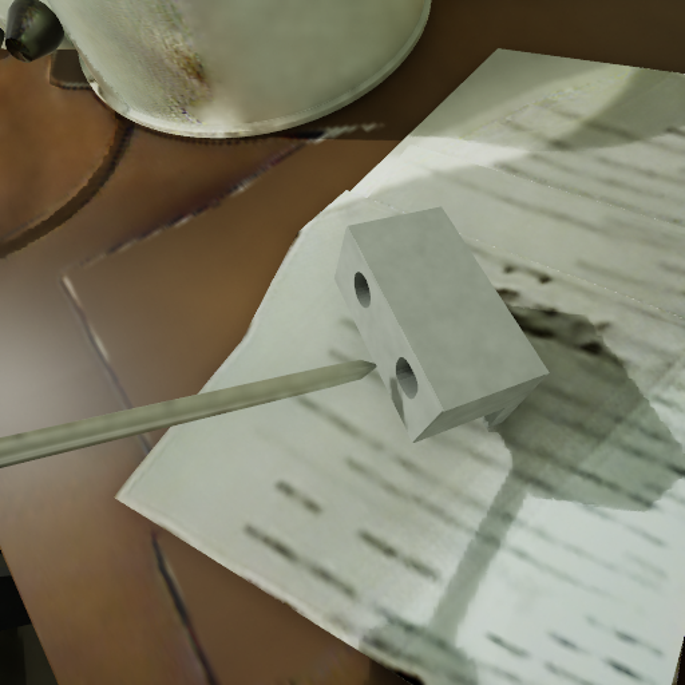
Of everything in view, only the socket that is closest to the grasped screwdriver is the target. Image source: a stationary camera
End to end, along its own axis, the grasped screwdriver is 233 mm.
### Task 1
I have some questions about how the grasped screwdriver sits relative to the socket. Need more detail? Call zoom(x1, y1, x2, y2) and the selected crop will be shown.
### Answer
zoom(290, 310, 450, 470)
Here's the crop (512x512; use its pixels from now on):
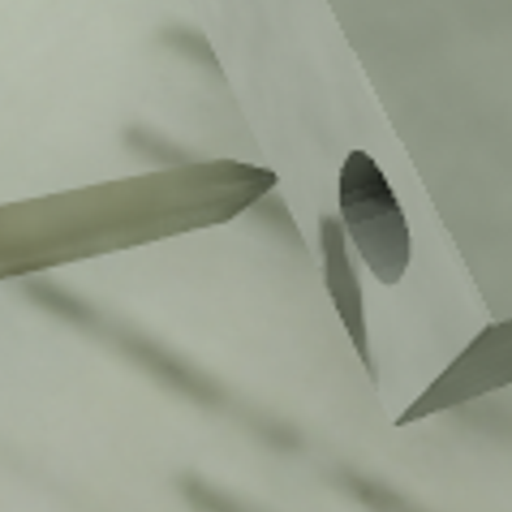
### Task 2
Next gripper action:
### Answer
Swing the grasped screwdriver's back end 3° down in the image and 10° away from the camera, pivoting on its leading end. Shift the grasped screwdriver 5.7 mm down in the image and 6.9 mm towards the camera. Then slide it straight in.
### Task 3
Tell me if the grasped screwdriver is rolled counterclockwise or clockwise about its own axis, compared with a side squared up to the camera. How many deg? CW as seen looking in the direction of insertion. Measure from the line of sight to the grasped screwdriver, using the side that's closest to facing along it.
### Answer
Can't tell exactly from this view: somewhere between 8° counterclockwise and 41° counterclockwise. I'd look again from closer, or from another side.
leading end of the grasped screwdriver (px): (274, 178)
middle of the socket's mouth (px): (373, 218)
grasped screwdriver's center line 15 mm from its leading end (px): (120, 214)
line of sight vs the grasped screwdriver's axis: 58°
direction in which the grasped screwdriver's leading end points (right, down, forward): [0.86, -0.17, 0.47]
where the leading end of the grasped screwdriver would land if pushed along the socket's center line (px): (320, 164)
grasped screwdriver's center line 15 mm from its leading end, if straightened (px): (113, 229)
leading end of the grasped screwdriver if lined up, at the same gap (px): (325, 234)
